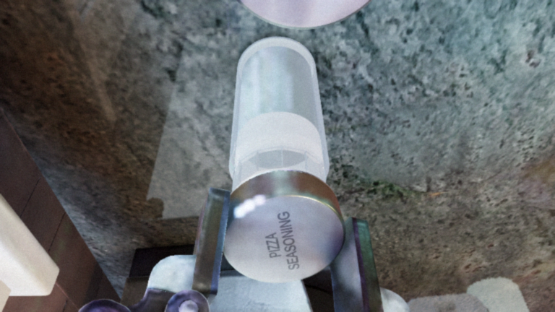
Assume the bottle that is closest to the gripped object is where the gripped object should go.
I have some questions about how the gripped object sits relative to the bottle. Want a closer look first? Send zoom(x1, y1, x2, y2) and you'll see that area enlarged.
zoom(180, 90, 370, 280)
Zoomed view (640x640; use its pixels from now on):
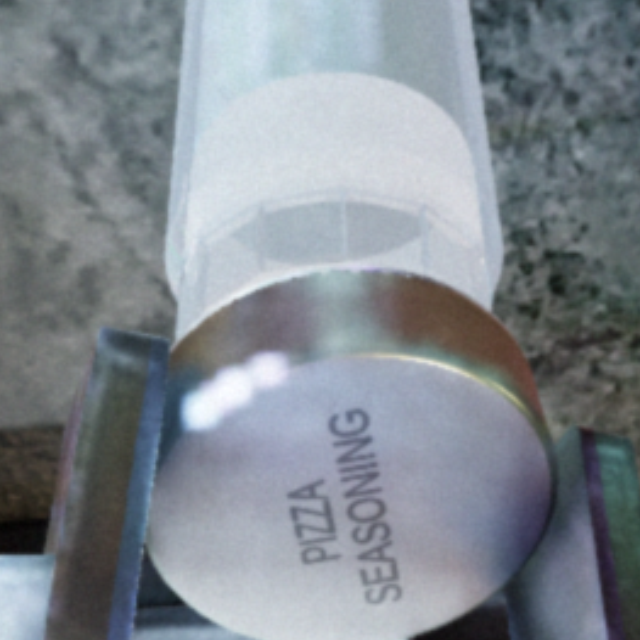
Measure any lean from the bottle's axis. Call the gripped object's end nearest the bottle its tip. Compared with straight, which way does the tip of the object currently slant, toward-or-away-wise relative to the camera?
Away from the camera
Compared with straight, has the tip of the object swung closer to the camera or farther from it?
farther
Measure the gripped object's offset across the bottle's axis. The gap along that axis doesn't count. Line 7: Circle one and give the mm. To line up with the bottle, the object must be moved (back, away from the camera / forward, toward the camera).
Back, away from the camera, 2.2 mm
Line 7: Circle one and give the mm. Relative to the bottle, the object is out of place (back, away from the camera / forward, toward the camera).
Forward, toward the camera, 2.2 mm
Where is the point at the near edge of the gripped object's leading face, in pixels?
(331, 263)
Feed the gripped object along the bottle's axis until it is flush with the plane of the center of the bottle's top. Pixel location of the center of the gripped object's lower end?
(337, 348)
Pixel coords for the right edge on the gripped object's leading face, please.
(533, 408)
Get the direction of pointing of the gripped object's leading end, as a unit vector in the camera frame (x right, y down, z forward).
[-0.09, -0.55, 0.83]
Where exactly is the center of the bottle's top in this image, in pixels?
(337, 359)
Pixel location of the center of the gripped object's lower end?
(339, 424)
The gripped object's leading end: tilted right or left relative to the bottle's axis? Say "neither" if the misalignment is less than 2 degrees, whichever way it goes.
Left
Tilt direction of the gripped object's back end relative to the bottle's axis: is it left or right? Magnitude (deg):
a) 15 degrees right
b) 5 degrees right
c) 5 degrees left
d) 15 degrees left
b
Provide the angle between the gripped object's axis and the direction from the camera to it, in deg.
42 degrees
